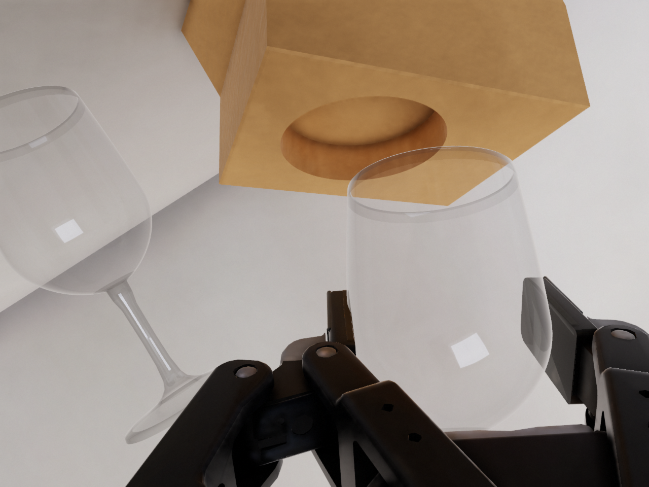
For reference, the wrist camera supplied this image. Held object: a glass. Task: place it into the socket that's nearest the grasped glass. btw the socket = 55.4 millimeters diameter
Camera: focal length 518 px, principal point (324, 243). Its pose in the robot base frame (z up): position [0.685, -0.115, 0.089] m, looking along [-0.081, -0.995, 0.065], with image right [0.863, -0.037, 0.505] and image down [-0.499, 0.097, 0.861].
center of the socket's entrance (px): (363, 144)
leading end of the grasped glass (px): (429, 183)
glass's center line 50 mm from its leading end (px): (447, 343)
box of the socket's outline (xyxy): [280, 96, 447, 180]
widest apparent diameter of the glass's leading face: 170 px
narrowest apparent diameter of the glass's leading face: 64 px
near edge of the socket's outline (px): (352, 97)
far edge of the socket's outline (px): (370, 179)
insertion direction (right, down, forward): [-0.05, -0.95, 0.32]
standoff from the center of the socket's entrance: 17.6 mm
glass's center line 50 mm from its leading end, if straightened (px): (449, 342)
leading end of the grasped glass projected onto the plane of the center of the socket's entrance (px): (423, 134)
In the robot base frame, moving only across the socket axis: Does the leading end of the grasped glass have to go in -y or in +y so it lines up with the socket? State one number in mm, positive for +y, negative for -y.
-3.4
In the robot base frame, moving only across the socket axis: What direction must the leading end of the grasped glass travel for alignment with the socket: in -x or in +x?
-x
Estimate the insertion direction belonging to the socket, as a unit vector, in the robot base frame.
[0.40, -0.40, -0.82]
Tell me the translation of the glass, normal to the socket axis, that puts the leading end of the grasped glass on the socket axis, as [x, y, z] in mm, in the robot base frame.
[-18.3, -3.4, -7.4]
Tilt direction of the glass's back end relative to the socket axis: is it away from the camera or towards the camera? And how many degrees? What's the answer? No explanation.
away, 2°
